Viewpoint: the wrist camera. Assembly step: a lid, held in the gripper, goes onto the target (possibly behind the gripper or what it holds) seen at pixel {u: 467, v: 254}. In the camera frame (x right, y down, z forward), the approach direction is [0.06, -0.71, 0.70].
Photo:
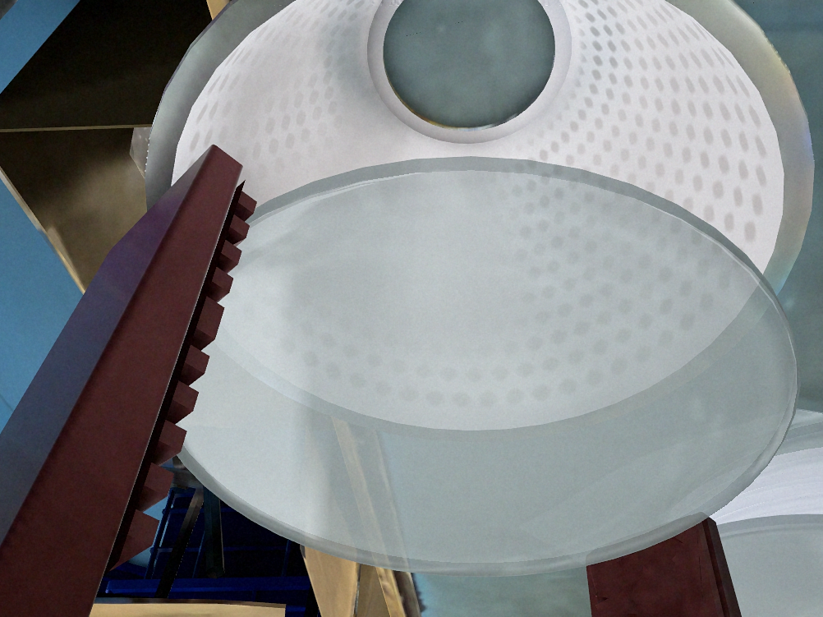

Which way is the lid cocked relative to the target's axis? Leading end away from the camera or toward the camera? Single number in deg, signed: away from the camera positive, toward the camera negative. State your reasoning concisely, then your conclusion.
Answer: Leading end at (462, 415)
10 mm back along its center line: (462, 478)
If it were straight, that would be at (462, 478)
The difference has a component of 0.1 px away from the camera
At about 4.31 px/mm, that's 0.1 / 4.31 = 0.0 mm
Its rear end leans asin(0.0 / 10) = 0° that way
=> 0
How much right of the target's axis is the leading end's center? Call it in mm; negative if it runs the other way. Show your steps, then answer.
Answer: Leading end at (462, 415), target at (467, 254)
Gap along the axis ≈ 5.3 mm
Pushed straight on, it lands at (462, 386)
Its miss has a component of 4.2 px left
Scale that way ≈ 7.64 px/mm
Offset = 4.2 / 7.64 = 0.5 mm
=> -0.5
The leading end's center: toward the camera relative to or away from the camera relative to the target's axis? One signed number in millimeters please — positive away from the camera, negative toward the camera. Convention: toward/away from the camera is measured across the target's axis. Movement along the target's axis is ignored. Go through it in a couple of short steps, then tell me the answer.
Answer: Leading end at (462, 415), target at (467, 254)
Gap along the axis ≈ 5.3 mm
Pushed straight on, it lands at (462, 386)
Its miss has a component of 130.8 px away from the camera
Scale that way ≈ 5.27 px/mm
Offset = 130.8 / 5.27 = 24.8 mm
=> 24.8
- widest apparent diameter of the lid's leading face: 641 px
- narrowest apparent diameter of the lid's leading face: 404 px
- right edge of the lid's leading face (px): (781, 421)
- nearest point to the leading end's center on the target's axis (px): (467, 284)
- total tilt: 0°
